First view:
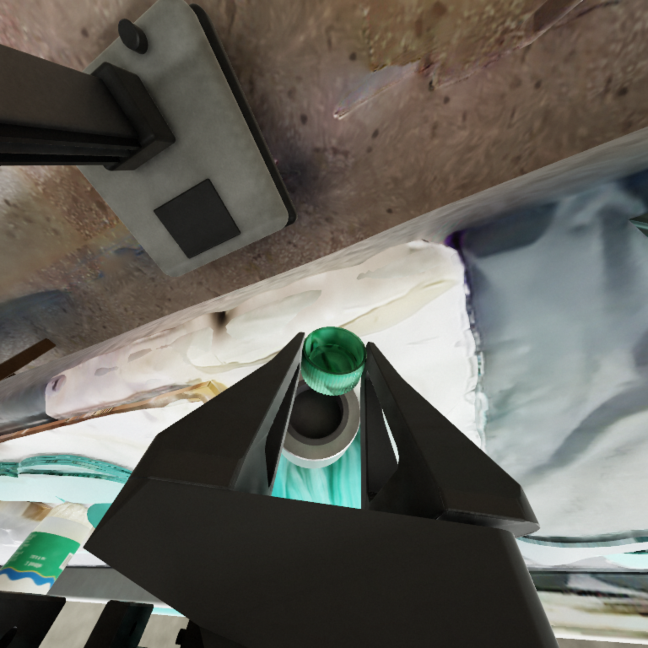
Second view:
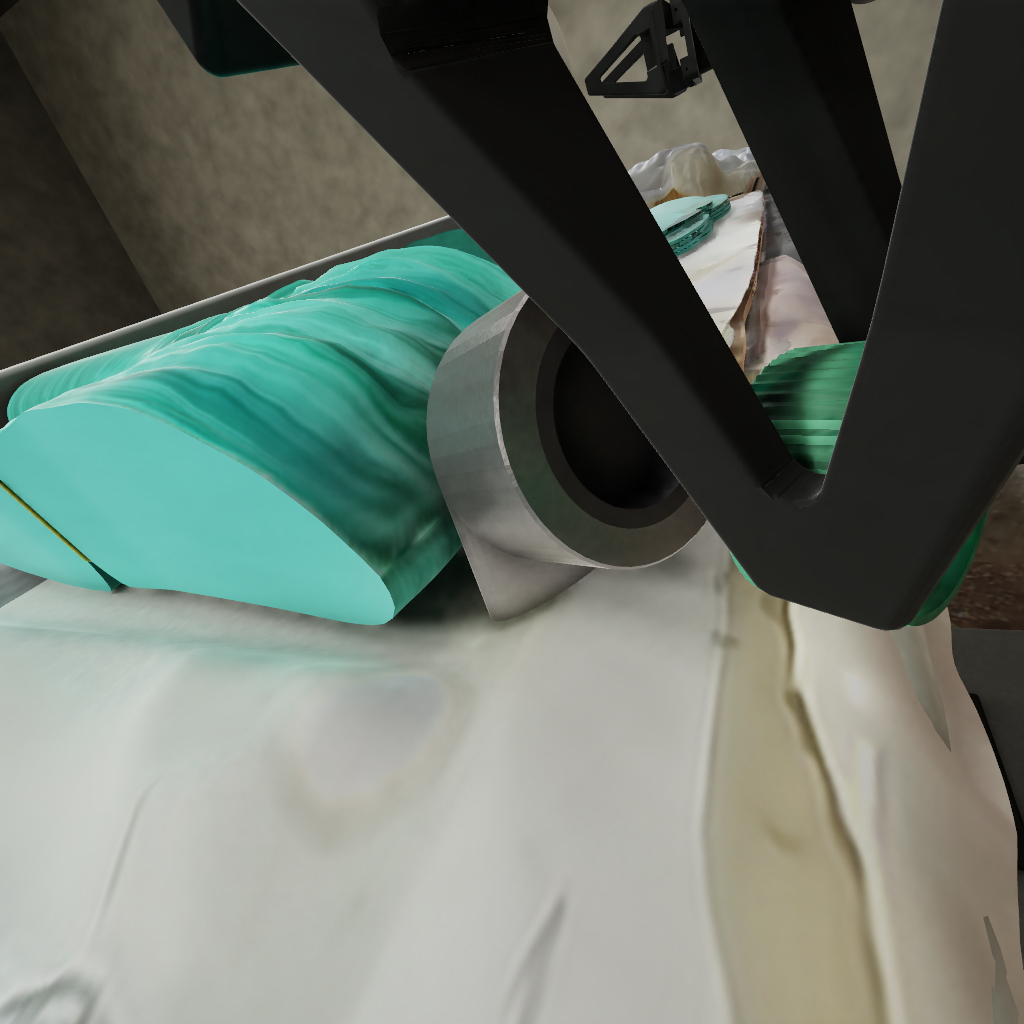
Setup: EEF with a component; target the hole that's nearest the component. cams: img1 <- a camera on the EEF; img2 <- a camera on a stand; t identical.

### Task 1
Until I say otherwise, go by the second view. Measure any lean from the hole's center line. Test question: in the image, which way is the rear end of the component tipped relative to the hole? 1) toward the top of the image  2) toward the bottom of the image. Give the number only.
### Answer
2

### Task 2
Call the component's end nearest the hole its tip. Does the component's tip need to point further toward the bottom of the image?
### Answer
Yes

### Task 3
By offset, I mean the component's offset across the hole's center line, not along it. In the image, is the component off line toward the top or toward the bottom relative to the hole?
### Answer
Toward the bottom

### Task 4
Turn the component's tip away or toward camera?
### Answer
away
